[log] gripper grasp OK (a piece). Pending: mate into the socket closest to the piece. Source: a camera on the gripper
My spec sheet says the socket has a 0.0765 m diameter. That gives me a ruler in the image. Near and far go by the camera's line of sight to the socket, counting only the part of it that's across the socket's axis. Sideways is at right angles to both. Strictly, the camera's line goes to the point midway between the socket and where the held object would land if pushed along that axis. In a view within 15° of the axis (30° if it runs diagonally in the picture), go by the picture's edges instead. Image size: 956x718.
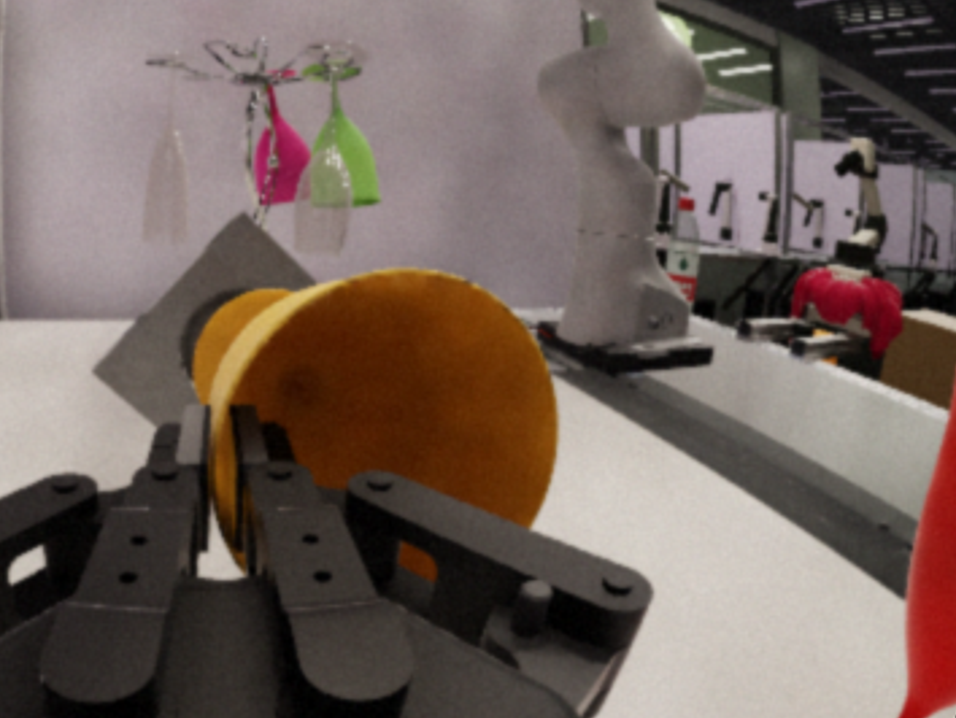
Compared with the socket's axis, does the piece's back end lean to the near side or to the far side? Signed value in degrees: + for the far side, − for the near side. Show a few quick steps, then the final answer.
Leading end at (271, 367)
50 mm back along its center line: (292, 383)
If it were straight, that would be at (290, 405)
The difference has a component of 18.0 px to the near side
At about 2.27 px/mm, that's 18.0 / 2.27 = 7.9 mm
Its back end leans asin(7.9 / 50) = 9° that way, so its leading end points to the far side
Answer: -9
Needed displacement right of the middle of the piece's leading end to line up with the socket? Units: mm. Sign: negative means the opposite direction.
-10.6
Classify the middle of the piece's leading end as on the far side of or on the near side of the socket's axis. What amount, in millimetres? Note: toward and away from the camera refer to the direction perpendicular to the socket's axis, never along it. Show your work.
Leading end at (271, 367), socket at (241, 350)
Gap along the axis ≈ 81.3 mm
Pushed straight in, it lands at (250, 327)
Its miss has a component of 17.0 px to the near side
Scale that way ≈ 1.56 px/mm
Offset = 17.0 / 1.56 = 10.9 mm
Answer: Near side, 10.9 mm
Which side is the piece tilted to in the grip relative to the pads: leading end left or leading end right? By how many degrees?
Left, 5°
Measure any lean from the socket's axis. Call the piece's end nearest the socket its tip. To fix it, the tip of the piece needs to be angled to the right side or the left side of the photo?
It needs to be angled to the right side.
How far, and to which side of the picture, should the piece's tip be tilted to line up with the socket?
5° to the right
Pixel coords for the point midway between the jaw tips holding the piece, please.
(220, 450)
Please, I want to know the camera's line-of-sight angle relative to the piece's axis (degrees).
12°
